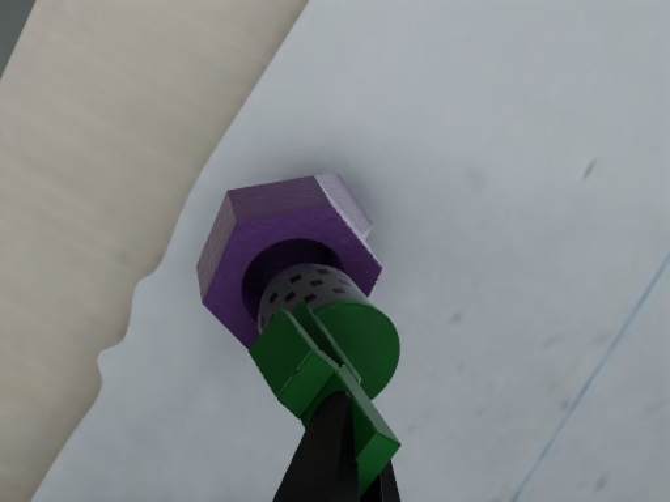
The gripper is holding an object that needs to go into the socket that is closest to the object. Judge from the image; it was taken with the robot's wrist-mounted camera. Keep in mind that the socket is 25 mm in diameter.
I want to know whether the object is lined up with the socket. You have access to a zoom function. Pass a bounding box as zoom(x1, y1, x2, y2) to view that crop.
zoom(110, 132, 480, 502)
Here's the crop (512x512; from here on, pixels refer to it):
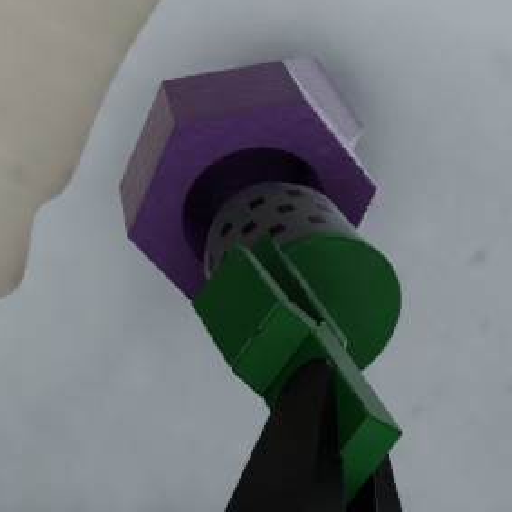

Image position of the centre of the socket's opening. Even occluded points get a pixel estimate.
(255, 214)

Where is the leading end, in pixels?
(266, 237)

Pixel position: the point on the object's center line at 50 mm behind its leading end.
(382, 404)

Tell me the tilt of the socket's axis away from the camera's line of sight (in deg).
30°

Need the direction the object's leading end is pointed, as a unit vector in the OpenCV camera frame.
[-0.33, -0.36, 0.88]

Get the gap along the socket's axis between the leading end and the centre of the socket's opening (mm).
5 mm

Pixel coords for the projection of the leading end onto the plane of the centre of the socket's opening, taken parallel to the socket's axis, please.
(260, 223)

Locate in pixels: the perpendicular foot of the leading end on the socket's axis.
(260, 228)

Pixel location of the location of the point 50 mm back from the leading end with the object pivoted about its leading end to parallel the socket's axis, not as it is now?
(343, 433)

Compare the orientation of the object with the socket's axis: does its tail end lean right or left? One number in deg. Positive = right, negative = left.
7

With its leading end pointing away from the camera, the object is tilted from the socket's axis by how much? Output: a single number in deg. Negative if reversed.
2

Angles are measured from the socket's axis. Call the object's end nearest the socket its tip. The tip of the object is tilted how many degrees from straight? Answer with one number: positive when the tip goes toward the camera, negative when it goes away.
-2°

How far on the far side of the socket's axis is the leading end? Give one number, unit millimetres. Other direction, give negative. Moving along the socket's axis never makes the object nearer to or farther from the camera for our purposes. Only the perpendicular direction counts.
2

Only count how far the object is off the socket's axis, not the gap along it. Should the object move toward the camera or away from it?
toward
